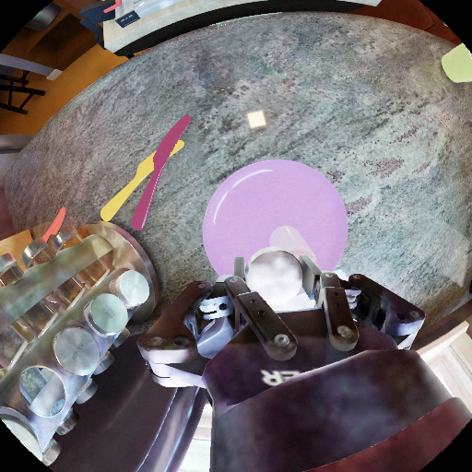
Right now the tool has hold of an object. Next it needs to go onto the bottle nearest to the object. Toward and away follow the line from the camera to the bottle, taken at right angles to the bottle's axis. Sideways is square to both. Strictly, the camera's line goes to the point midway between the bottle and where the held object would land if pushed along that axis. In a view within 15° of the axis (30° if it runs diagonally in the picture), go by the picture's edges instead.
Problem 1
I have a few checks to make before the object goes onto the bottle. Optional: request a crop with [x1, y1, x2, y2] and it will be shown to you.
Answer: [150, 180, 340, 370]
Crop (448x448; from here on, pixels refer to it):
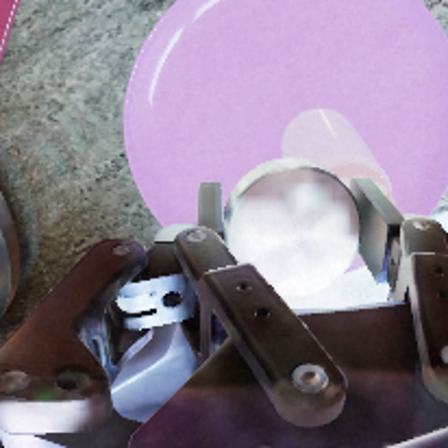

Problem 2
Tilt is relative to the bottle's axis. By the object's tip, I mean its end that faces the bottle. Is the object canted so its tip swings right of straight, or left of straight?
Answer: Left

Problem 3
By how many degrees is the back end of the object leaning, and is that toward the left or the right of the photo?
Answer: 7°, toward the right.

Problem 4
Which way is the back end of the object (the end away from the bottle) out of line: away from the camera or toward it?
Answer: Toward it

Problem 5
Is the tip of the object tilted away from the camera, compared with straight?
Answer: Yes

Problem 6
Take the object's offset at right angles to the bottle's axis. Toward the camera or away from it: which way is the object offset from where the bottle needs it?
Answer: Toward

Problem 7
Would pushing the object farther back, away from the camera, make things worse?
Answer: No
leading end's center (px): (288, 221)
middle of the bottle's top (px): (351, 218)
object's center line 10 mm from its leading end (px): (293, 231)
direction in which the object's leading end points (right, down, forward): [0.01, -0.13, 0.99]
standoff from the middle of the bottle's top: 22.4 mm
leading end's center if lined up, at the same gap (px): (363, 247)
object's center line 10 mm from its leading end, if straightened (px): (290, 236)
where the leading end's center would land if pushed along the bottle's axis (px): (283, 193)
